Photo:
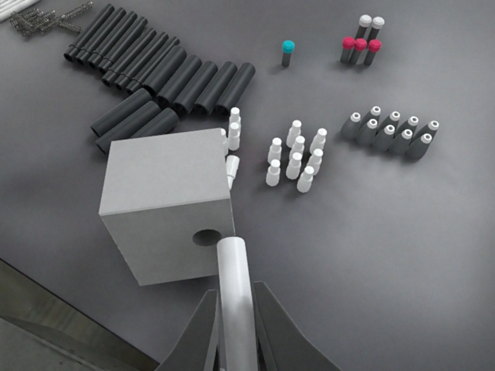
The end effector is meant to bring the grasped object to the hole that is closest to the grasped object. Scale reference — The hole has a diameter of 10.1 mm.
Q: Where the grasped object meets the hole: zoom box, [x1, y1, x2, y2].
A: [140, 190, 310, 360]
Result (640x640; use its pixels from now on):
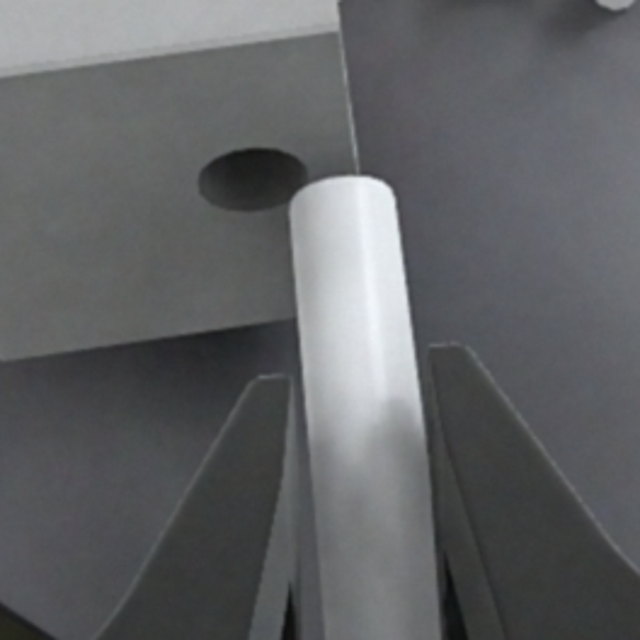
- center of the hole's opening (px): (252,180)
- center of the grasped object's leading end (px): (341,198)
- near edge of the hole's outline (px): (248,147)
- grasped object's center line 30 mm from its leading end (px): (378,548)
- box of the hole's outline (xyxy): [197, 147, 307, 211]
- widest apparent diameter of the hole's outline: 111 px
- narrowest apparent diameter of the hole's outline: 64 px
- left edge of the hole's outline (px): (196,187)
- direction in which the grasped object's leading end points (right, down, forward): [-0.12, -0.83, 0.54]
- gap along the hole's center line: 0.003 m
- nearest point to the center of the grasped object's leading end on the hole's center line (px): (254,206)
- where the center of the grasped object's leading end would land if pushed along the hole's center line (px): (338,172)
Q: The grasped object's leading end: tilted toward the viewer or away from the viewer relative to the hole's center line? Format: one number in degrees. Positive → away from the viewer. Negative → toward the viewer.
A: -10
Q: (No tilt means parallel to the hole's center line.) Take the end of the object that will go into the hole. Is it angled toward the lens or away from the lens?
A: Toward the lens
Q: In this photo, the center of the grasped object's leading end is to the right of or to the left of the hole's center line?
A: right
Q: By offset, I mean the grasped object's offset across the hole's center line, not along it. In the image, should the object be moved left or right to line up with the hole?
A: Left
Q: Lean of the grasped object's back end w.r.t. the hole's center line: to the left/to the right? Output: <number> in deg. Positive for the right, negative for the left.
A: -1
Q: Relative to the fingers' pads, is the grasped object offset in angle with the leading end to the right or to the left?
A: left
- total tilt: 10°
